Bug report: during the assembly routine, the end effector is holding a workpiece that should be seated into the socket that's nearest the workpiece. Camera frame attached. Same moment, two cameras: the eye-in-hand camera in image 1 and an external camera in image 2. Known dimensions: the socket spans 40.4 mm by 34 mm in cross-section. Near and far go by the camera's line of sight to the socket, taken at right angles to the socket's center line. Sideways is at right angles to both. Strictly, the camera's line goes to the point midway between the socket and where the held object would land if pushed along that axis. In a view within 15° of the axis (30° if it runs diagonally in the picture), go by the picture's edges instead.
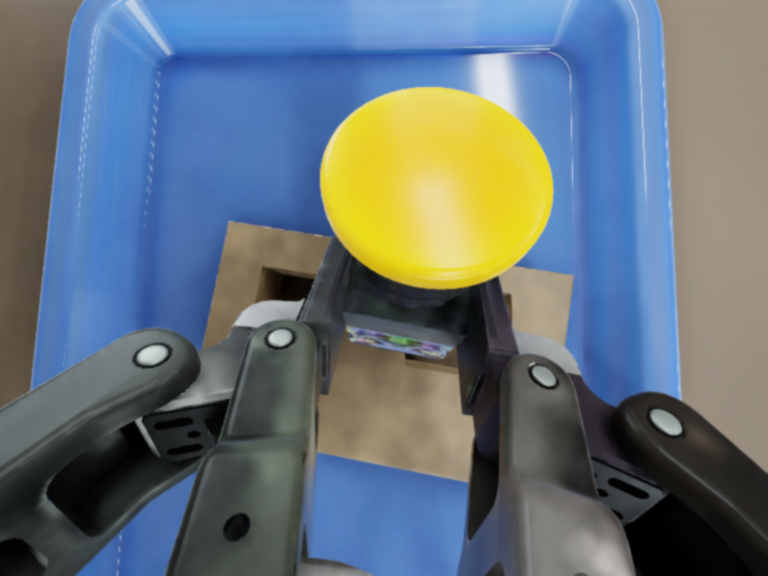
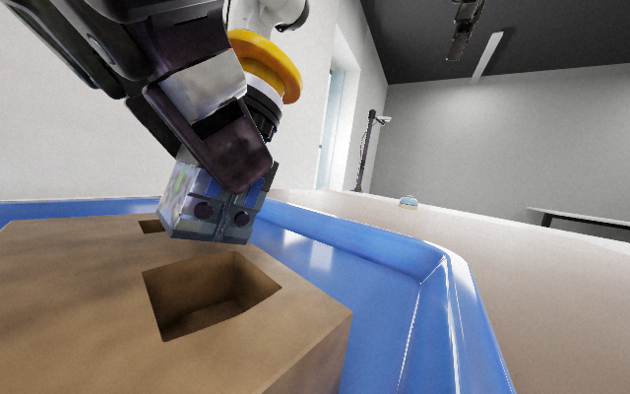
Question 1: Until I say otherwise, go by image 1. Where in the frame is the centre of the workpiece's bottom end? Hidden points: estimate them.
(402, 313)
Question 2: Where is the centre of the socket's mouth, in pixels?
(458, 329)
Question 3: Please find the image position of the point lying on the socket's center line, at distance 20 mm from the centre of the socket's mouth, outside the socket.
(467, 331)
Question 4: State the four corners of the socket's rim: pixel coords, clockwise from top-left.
(413, 277), (517, 294), (505, 383), (399, 364)
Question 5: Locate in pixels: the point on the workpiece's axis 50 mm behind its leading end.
(418, 248)
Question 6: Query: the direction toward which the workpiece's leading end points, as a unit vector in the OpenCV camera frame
[-0.03, 0.36, 0.93]
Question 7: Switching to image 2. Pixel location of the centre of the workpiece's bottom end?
(200, 229)
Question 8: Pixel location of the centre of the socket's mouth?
(213, 279)
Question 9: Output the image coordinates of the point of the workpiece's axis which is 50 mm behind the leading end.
(243, 122)
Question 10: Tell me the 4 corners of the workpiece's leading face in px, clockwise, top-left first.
(154, 211), (217, 222), (248, 247), (171, 240)
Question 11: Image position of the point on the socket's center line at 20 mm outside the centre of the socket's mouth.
(217, 225)
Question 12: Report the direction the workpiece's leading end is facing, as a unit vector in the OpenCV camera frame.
[-0.34, 0.94, -0.07]
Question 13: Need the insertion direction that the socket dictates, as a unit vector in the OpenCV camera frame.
[-0.14, 0.98, 0.13]
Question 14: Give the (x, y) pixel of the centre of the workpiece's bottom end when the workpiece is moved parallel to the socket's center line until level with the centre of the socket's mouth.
(199, 254)
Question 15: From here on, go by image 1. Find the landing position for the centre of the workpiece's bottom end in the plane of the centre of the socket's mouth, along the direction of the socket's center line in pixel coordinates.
(402, 314)
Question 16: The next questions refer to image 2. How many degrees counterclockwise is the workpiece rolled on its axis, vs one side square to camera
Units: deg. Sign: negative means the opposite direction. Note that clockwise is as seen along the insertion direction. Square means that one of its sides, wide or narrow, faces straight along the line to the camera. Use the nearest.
+22
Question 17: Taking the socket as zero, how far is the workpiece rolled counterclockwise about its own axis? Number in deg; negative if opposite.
-1
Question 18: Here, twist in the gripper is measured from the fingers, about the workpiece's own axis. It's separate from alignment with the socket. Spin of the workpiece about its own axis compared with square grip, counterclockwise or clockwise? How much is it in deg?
Clockwise, 3°
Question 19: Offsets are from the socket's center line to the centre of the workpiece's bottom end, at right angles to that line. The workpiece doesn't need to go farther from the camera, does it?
No, it doesn't.
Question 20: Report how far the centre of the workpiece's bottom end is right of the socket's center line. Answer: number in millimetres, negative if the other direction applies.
-5
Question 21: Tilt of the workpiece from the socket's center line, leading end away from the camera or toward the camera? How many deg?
Toward, 4°
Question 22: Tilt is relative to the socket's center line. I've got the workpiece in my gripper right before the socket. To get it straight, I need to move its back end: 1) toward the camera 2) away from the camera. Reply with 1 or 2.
1
